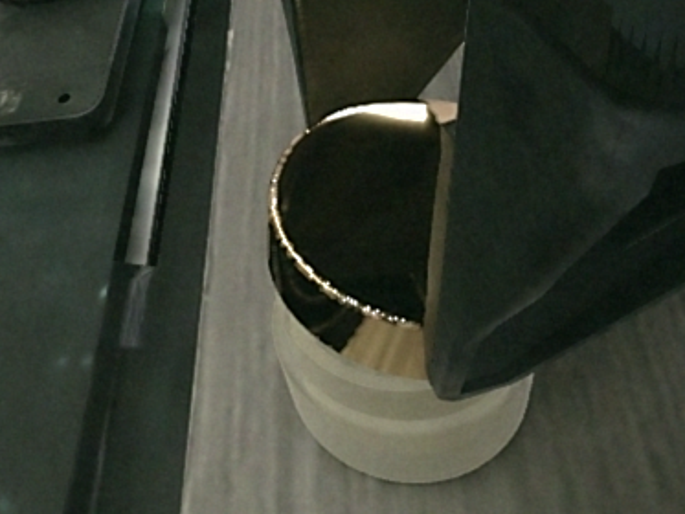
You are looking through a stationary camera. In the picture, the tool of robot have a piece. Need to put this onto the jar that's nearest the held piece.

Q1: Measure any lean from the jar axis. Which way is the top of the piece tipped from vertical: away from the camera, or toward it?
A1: away
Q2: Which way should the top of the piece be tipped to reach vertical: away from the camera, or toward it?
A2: toward
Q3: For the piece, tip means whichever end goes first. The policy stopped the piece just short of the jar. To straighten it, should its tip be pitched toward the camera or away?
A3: Its tip should be pitched away from the camera.
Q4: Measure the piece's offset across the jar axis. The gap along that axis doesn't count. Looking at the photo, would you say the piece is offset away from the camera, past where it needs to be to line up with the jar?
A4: Yes
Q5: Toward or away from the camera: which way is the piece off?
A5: Away from the camera
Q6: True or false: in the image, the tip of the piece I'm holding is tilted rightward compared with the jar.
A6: False
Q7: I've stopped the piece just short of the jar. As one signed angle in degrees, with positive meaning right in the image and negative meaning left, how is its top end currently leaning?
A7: 10°
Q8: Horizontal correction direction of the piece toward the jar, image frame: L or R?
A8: L
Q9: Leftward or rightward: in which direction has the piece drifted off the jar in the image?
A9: Rightward
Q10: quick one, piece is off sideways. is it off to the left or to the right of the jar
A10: to the right
